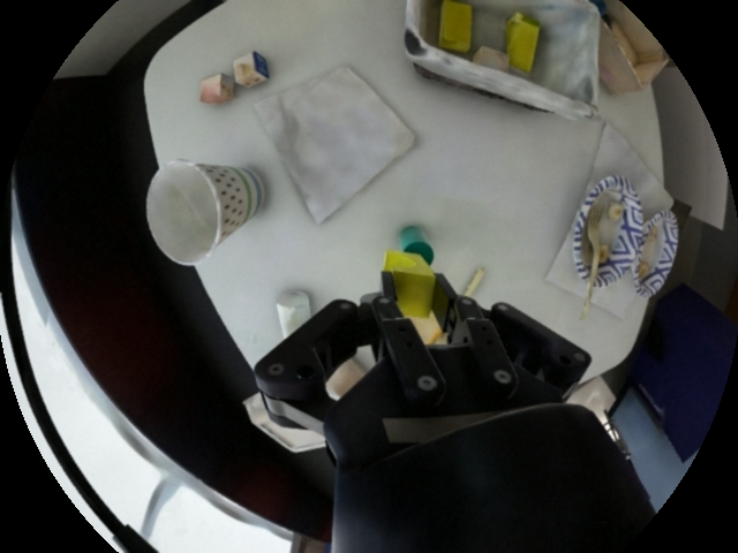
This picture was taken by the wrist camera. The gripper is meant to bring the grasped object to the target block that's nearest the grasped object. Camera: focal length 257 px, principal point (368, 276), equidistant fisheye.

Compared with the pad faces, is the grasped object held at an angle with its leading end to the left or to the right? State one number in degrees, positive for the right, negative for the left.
1
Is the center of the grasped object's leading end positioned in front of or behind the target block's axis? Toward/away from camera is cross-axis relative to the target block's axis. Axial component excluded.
Behind
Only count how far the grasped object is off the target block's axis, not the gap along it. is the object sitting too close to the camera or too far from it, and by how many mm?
too far from the camera, 1.9 mm
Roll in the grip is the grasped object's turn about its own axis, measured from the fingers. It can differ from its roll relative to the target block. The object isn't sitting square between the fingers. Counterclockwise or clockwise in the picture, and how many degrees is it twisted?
Clockwise, 6°
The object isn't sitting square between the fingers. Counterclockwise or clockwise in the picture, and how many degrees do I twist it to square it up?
Counterclockwise, 6°
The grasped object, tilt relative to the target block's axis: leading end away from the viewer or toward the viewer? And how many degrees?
5 degrees away
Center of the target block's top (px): (418, 257)
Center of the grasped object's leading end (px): (400, 268)
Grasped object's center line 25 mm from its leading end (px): (404, 277)
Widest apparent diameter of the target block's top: 32 px
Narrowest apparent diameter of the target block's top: 30 px
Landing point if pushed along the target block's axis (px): (399, 263)
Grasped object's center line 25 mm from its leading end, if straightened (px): (402, 281)
